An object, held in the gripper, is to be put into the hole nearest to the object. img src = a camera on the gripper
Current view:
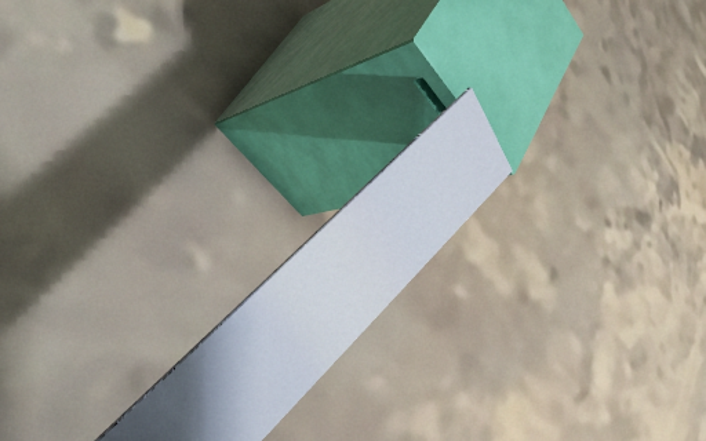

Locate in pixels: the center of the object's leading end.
(490, 130)
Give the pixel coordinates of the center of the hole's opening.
(447, 117)
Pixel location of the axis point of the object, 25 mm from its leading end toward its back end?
(412, 209)
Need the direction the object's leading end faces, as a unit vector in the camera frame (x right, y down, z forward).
[0.65, -0.63, 0.43]
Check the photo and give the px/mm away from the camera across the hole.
3.2
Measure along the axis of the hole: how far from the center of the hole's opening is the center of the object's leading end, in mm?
4 mm
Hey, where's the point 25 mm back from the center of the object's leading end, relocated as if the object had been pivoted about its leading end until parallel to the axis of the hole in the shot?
(439, 224)
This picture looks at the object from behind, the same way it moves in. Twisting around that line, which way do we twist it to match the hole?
Counterclockwise.
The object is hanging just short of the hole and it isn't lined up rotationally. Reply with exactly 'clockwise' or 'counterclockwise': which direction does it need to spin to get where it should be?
counterclockwise
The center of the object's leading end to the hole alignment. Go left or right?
Left
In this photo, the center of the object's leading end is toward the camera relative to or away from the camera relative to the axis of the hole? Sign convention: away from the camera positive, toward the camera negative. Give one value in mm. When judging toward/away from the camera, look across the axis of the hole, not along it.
-8
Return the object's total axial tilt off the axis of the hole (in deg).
13.3
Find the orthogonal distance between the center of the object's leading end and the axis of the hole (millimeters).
12
